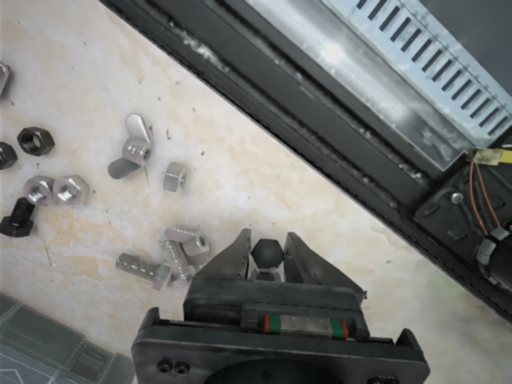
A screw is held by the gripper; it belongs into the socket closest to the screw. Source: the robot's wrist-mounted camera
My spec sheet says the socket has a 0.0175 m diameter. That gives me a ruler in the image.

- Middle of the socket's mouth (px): [265, 280]
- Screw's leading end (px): [265, 266]
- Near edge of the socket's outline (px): [263, 289]
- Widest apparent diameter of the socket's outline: 20 px
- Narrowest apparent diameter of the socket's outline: 19 px
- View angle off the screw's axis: 14.5°
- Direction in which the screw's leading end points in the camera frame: [-0.02, 0.50, 0.87]
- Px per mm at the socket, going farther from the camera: 1.1
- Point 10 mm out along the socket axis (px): [266, 275]
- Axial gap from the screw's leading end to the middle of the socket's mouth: 28.4 mm
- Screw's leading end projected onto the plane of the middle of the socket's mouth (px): [262, 282]

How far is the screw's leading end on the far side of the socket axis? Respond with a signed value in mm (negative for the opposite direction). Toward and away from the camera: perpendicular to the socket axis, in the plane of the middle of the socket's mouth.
-2.4

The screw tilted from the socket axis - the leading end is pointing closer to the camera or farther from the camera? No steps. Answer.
Farther

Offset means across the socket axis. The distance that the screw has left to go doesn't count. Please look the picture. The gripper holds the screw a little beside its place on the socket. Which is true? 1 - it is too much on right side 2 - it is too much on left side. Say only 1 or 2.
2

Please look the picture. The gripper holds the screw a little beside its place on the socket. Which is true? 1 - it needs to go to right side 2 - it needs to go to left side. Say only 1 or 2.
1
